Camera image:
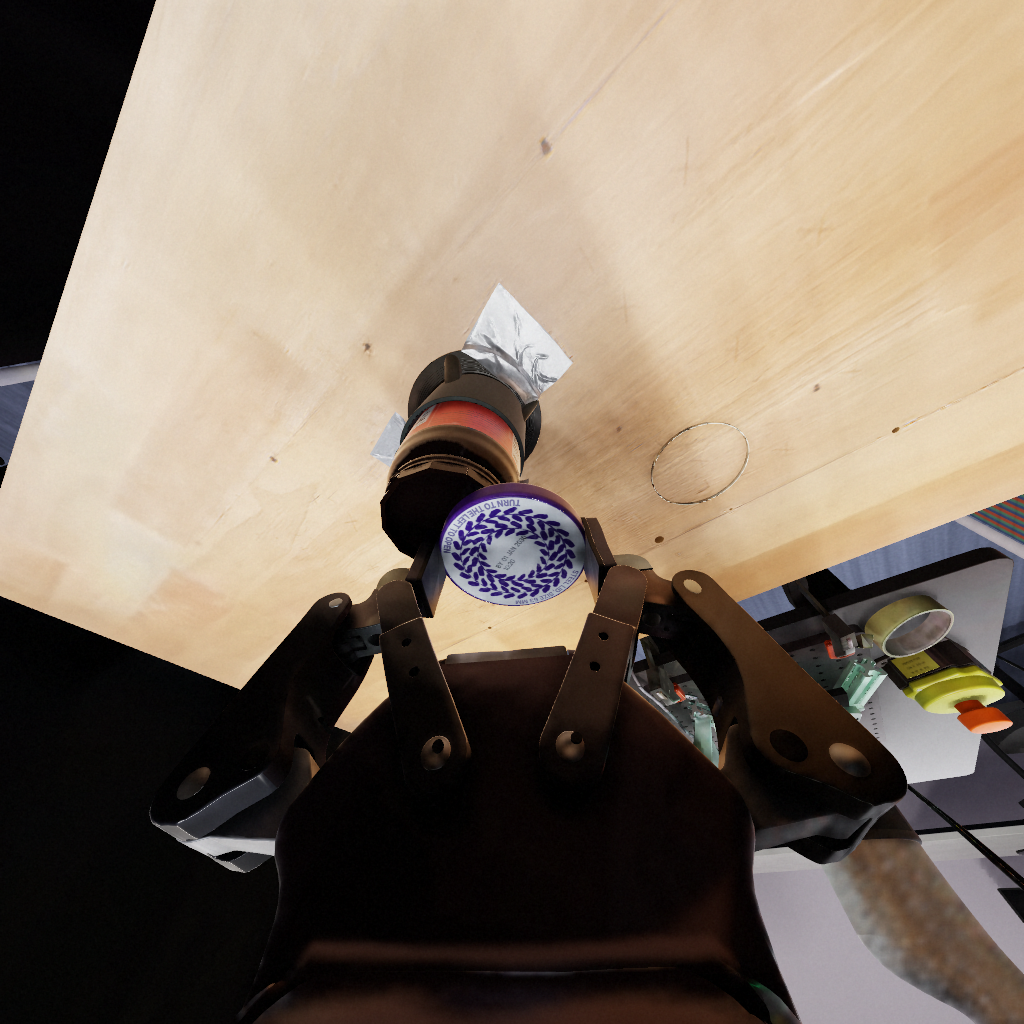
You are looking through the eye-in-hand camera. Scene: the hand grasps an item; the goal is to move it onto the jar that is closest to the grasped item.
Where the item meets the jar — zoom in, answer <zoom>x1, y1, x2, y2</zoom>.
<zoom>300, 320, 700, 720</zoom>
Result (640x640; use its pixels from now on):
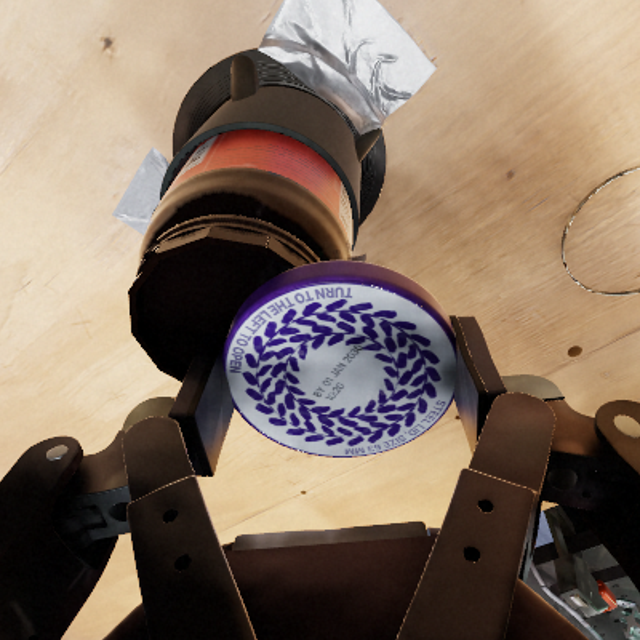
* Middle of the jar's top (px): [230, 328]
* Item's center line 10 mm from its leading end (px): [341, 381]
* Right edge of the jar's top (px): [331, 342]
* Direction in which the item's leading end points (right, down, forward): [0.01, -0.57, 0.82]
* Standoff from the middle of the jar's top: 4.9 mm
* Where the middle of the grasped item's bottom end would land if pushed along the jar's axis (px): [341, 346]
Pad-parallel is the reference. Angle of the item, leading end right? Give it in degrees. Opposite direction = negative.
1
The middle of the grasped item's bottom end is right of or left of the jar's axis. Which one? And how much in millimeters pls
33.0 mm right
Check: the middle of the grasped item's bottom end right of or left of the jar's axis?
Right
